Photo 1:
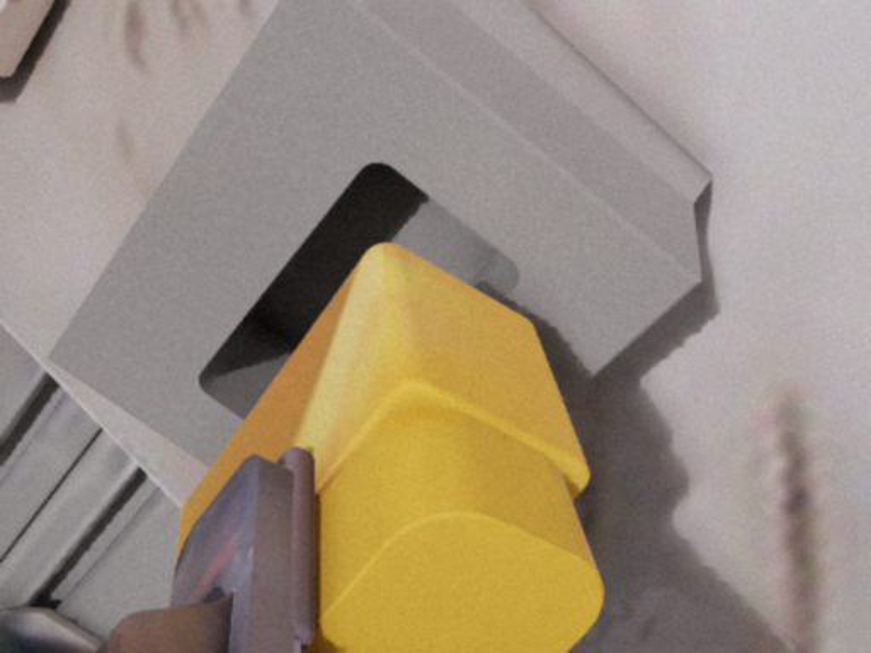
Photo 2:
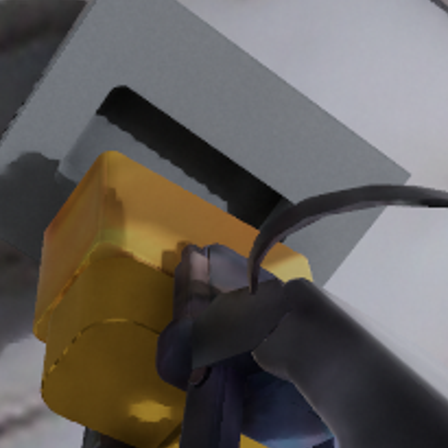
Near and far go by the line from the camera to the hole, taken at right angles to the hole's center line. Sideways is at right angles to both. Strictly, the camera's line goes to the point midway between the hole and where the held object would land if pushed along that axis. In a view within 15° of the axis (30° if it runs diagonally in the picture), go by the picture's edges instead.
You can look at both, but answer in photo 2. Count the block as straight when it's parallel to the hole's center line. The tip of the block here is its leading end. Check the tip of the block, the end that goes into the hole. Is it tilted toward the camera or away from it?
Toward the camera

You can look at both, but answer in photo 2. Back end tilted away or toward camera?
away

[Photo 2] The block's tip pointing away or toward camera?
toward

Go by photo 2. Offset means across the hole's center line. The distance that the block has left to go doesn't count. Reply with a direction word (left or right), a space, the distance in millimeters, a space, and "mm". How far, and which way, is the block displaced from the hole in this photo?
left 1.6 mm

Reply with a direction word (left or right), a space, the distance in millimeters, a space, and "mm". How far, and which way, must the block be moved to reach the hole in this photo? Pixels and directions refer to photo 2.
right 1.6 mm

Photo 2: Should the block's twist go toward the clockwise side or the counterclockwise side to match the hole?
clockwise

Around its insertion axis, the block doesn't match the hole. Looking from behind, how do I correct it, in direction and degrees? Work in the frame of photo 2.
Clockwise by 2°

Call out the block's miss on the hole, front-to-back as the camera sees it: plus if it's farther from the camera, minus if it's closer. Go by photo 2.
+7.5 mm
